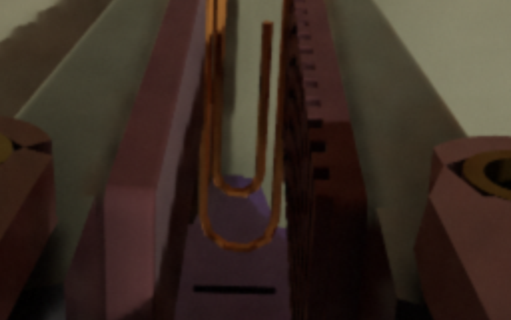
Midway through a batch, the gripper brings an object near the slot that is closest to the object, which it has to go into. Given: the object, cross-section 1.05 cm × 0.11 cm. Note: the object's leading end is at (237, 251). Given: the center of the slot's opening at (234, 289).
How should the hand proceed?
Roll the object 6° counterclockwise, as seen from its back end. Then guide it straight in.
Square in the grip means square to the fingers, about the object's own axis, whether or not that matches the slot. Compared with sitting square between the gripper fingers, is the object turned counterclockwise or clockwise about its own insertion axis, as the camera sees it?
Clockwise
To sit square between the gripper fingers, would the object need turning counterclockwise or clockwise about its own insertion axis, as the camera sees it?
Counterclockwise
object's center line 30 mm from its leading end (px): (246, 25)
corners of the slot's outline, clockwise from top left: (191, 284), (276, 287), (277, 294), (190, 292)
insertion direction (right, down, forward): [-0.02, 0.92, 0.38]
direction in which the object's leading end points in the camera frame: [-0.03, 0.91, 0.41]
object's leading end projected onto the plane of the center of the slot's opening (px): (236, 289)
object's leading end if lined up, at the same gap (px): (235, 251)
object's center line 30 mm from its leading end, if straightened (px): (244, 23)
